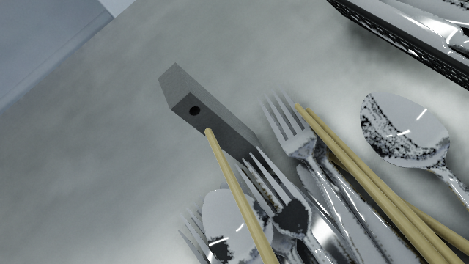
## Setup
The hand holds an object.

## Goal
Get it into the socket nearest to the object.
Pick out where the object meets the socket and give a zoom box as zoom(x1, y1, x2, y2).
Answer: zoom(150, 70, 250, 170)
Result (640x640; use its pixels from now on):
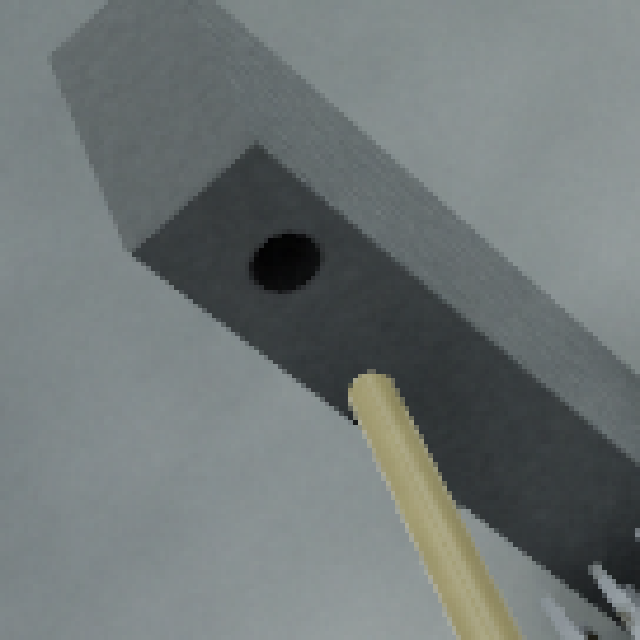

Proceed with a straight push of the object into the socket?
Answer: Not yet. Tilt the object's back end 6° nearer to the camera, pivoting on its leading end. Shift the object 1.7 mm to the left and 5.6 mm nearer to the camera. Then slide it straight in.
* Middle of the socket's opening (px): [286, 263]
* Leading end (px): [366, 383]
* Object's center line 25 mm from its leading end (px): [471, 598]
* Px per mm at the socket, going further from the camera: 9.1
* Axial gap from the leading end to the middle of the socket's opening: 12.2 mm
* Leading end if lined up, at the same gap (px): [326, 346]
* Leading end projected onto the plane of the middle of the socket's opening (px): [325, 299]
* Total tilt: 6°
